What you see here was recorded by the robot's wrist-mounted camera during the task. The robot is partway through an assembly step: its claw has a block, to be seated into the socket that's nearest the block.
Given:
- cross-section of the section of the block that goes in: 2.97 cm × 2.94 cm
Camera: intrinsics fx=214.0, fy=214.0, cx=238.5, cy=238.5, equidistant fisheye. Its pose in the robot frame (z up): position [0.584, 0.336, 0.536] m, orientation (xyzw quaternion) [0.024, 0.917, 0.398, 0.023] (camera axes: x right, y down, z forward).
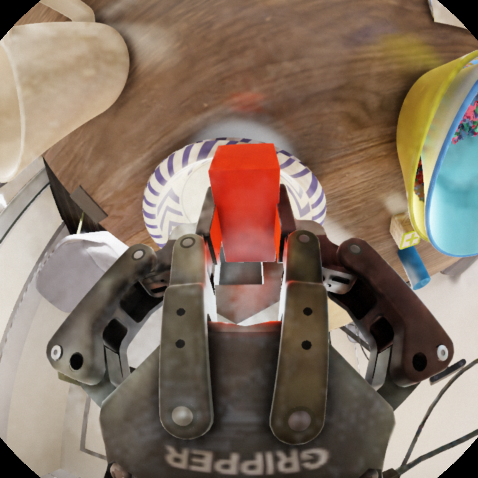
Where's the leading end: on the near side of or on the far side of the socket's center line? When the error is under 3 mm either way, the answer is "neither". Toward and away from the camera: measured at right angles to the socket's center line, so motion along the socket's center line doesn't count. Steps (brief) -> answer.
Leading end at (250, 244), socket at (238, 264)
Gap along the axis ≈ 8.1 mm
Pushed straight in, it lands at (250, 252)
Its miss has a component of 10.9 px to the far side
Scale that way ≈ 1.22 px/mm
Offset = 10.9 / 1.22 = 8.9 mm
Answer: far side
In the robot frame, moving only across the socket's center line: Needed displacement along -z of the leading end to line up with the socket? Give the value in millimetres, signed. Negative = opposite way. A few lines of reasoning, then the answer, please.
Move right ≈ -8.4 mm, along [-1.00, -0.01, -0.07]
Move to the far side ≈ -8.9 mm, along [0.07, 0.00, -1.00]
z: -8.4 × -0.07 + -8.9 × -1.0 = 9.5 mm
Answer: -9.5
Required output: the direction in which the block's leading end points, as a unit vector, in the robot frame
[-0.02, 1.00, 0.02]
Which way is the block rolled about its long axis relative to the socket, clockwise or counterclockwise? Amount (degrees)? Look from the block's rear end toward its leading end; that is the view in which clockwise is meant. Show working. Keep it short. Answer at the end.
Across its leading end, its midline runs from (227, 244) to (273, 244)
Matched to the socket, that would run from (227, 245) to (273, 243)
So it's rolled about 2° clockwise
Answer: 2 deg clockwise
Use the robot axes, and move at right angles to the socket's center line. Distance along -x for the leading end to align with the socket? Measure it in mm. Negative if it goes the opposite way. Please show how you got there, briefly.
Move right ≈ -8.4 mm, along [-1.00, -0.01, -0.07]
Move to the far side ≈ -8.9 mm, along [0.07, 0.00, -1.00]
x: -8.4 × -1.0 + -8.9 × 0.07 = 7.8 mm
Answer: -7.8
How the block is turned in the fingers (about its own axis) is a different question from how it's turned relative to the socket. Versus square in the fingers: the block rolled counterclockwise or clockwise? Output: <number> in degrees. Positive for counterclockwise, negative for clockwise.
-2
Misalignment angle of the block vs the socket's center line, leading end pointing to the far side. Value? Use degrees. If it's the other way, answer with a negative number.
-1
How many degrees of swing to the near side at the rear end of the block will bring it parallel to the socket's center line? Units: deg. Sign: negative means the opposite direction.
1
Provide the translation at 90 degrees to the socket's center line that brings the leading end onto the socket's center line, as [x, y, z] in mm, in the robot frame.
[7.7, 0.1, 9.5]
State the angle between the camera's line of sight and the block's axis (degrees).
43
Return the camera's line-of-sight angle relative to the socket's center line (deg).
36
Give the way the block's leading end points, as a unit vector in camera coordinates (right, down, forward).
[0.08, 0.70, 0.71]
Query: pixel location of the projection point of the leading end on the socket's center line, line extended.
(237, 256)
